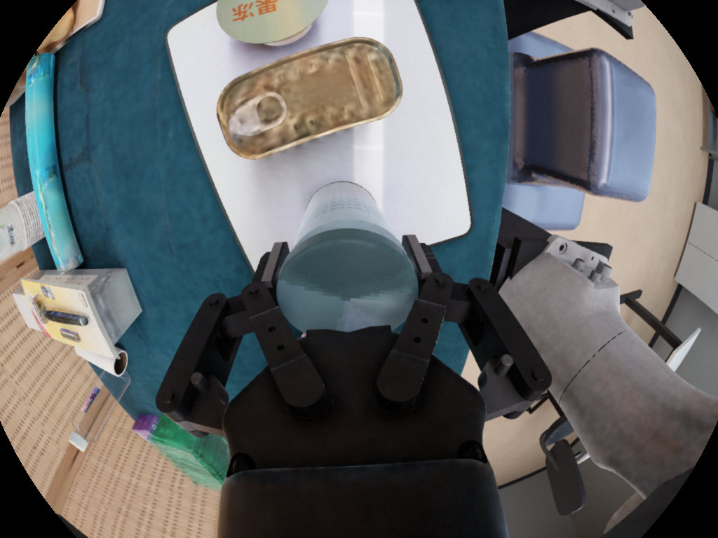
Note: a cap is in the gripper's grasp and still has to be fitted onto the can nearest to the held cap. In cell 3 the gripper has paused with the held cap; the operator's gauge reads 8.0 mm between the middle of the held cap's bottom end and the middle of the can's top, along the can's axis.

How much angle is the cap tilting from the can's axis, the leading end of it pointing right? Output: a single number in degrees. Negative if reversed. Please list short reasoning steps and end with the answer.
Leading end at (347, 287)
10 mm back along its center line: (347, 301)
If it were straight, that would be at (348, 298)
The difference has a component of 0.6 px left
At about 2.19 px/mm, that's 0.6 / 2.19 = 0.3 mm
Its back end leans asin(0.3 / 10) = 2° that way, so its leading end points right
Answer: +2
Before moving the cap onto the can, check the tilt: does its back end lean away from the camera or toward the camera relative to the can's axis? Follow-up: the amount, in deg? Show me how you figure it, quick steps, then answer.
If it were straight, the cap would be seen about 31° from end-on
It's seen about 42° from end-on
Its back end leans 42 - 31 = 11° away from the camera, so its leading end points toward the camera
Answer: away, 11 degrees
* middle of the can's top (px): (348, 280)
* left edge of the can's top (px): (286, 285)
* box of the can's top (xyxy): [286, 219, 410, 328]
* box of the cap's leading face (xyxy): [279, 227, 414, 330]
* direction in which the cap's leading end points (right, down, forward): [-0.06, -0.61, 0.79]
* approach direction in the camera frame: [-0.08, -0.46, 0.89]
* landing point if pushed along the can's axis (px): (346, 279)
